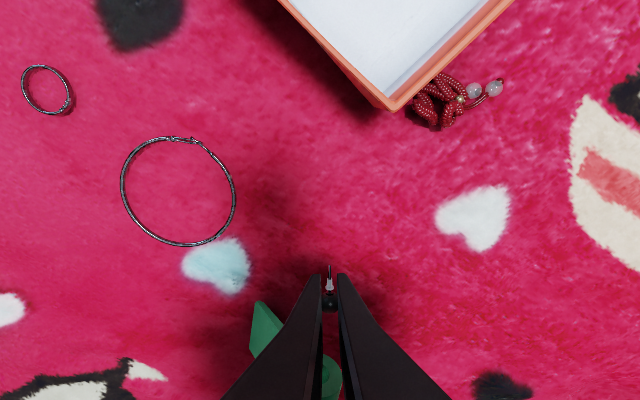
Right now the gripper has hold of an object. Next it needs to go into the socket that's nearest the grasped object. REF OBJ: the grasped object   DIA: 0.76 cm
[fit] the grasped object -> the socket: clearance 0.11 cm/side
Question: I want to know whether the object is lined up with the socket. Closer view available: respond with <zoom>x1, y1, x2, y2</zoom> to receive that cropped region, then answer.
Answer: <zoom>200, 180, 420, 400</zoom>
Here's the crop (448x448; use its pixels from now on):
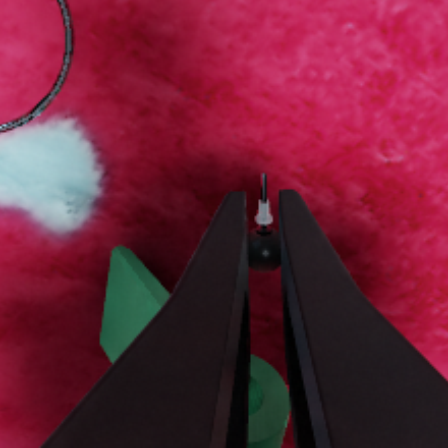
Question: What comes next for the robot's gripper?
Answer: Swing the object's back end 11 degrees right, pivoting on its leading end. Then guide it straight in.
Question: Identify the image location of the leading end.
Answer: (264, 268)
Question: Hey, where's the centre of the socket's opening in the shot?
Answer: (238, 392)
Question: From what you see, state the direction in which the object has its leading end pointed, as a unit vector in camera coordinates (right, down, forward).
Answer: [0.01, 0.97, 0.25]
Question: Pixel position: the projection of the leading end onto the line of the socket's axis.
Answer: (266, 270)
